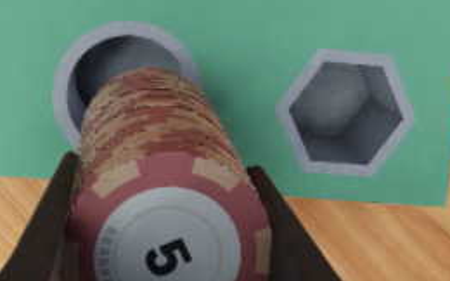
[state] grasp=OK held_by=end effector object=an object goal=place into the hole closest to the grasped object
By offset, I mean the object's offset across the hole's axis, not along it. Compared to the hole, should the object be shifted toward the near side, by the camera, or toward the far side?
Toward the near side, 5 mm.

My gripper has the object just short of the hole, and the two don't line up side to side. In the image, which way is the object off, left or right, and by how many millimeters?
Right, 6 mm
